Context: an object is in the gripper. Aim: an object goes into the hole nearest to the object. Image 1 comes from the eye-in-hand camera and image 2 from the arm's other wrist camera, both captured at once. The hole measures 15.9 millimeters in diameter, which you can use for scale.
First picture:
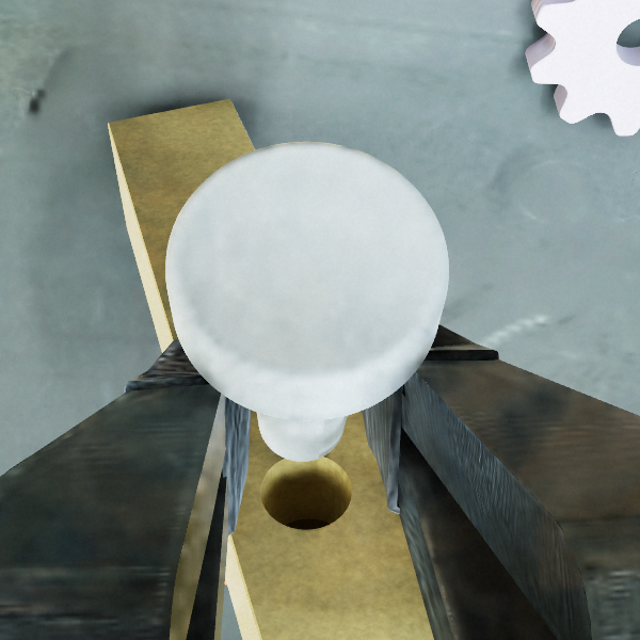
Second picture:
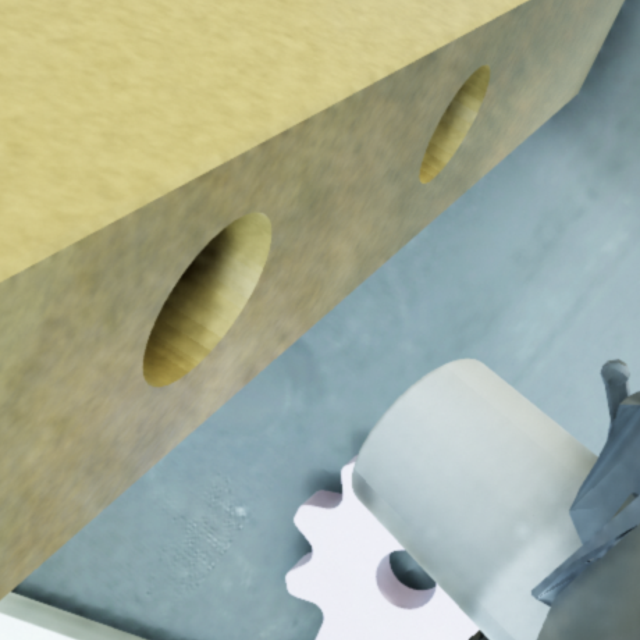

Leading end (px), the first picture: [301, 420]
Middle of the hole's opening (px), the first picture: [306, 490]
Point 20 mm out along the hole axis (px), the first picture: [302, 415]
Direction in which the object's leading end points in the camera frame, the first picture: [0.03, 0.47, 0.88]
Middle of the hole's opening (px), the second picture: [210, 300]
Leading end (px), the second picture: [419, 428]
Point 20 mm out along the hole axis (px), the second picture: [427, 434]
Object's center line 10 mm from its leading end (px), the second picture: [512, 515]
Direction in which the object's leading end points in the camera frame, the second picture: [-0.71, -0.58, 0.40]
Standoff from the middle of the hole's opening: 19.3 mm
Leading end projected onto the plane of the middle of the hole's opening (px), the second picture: [209, 298]
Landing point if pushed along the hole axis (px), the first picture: [304, 492]

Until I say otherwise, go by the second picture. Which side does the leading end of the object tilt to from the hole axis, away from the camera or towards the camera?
Away

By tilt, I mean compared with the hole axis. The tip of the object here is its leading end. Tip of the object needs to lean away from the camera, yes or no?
No

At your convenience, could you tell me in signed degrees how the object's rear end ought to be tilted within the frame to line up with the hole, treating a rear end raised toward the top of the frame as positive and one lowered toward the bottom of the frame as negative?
+10.1°

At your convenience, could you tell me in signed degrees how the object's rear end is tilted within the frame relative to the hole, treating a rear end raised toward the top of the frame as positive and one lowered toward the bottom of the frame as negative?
-10.1°

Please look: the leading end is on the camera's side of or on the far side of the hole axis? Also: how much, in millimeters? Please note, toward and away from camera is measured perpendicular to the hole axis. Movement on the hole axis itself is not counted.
Camera's side, 0.5 mm

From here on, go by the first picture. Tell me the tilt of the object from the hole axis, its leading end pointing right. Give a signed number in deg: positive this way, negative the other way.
-1.4

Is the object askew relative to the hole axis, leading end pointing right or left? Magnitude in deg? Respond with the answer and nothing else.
Left, 1.4°
